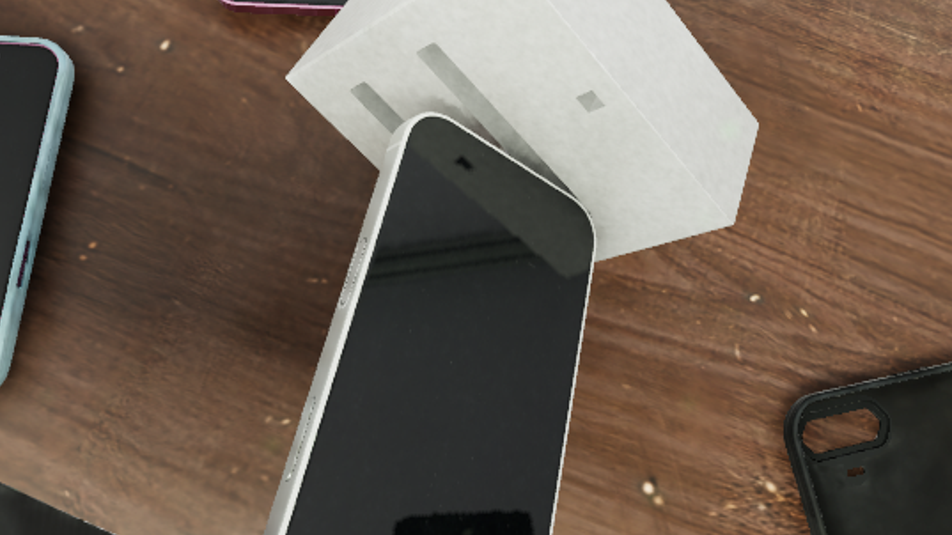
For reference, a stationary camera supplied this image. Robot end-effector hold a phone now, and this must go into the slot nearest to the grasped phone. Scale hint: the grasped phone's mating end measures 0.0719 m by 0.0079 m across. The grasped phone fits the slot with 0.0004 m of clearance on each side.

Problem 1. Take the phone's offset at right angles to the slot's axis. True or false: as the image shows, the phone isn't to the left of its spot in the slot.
True
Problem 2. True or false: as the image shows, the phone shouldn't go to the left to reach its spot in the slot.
False
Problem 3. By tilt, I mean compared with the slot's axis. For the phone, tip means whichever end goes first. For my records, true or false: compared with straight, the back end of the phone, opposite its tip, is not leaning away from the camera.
False
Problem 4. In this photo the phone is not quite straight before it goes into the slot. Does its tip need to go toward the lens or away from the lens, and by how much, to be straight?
Away from the lens, 6.6°
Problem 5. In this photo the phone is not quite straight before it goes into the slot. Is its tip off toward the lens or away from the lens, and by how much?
Toward the lens, 6.6°
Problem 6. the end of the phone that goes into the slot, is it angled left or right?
left
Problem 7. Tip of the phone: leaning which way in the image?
Left
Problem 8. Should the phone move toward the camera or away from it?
toward
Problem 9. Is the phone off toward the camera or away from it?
away
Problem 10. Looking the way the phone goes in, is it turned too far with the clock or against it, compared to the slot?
Against it
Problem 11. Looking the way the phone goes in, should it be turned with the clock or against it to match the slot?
With it
